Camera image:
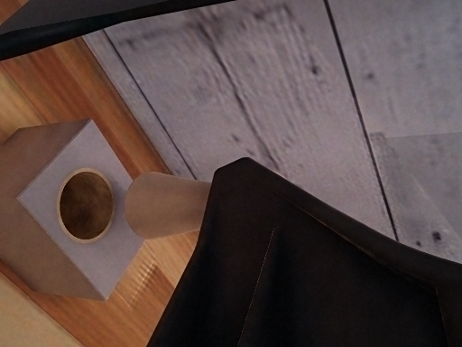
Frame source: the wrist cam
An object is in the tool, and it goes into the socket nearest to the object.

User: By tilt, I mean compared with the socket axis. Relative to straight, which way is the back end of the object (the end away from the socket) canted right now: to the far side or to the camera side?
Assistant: Camera side

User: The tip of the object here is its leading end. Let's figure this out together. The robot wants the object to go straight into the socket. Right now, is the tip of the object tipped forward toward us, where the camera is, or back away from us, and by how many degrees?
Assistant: Back away from us, 10 degrees.

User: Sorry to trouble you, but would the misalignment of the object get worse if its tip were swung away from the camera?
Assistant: Yes

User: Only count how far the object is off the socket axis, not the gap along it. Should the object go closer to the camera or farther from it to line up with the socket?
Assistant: Closer

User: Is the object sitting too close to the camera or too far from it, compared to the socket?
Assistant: Too far
